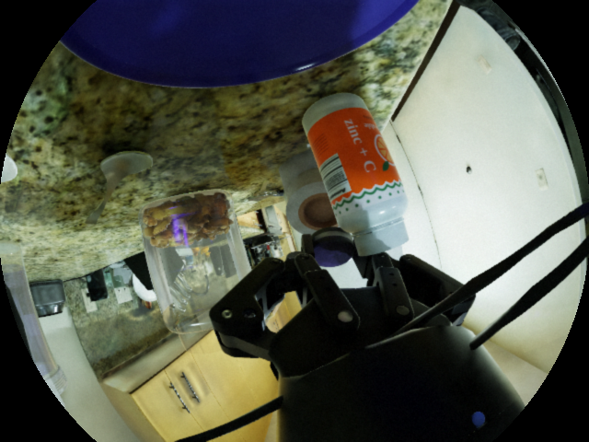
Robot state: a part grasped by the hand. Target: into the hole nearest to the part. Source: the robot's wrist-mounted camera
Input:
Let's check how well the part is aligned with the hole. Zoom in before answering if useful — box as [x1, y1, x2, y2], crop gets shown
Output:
[280, 170, 380, 270]
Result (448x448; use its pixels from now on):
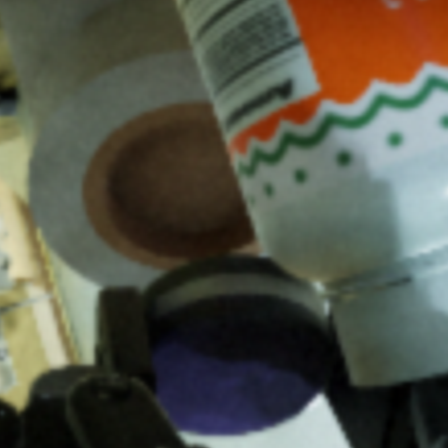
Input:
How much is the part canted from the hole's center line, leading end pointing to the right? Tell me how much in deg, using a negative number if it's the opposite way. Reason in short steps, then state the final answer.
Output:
Leading end at (226, 322)
10 mm back along its center line: (231, 363)
If it were straight, that would be at (230, 362)
The difference has a component of 0.5 px to the right
At about 5.23 px/mm, that's 0.5 / 5.23 = 0.1 mm
Its tail end leans asin(0.1 / 10) = 1° that way, so its leading end points to the left
Final answer: -1
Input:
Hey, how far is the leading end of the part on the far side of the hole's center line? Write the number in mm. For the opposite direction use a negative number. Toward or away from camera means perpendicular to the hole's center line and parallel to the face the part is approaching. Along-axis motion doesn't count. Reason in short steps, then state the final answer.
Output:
Leading end at (226, 322), hole at (195, 194)
Gap along the axis ≈ 31.7 mm
Pushed straight in, it lands at (213, 211)
Its miss has a component of 19.7 px further from the camera
Scale that way ≈ 3.37 px/mm
Offset = 19.7 / 3.37 = 5.8 mm
Final answer: +5.8
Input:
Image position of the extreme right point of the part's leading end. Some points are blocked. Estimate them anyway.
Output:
(325, 310)
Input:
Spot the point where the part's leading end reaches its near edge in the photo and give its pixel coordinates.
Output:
(220, 253)
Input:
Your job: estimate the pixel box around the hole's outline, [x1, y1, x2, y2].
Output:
[102, 119, 287, 259]
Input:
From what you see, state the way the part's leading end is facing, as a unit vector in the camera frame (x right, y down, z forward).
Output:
[0.02, -0.70, 0.71]
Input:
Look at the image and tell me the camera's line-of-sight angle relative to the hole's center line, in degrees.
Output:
42 degrees
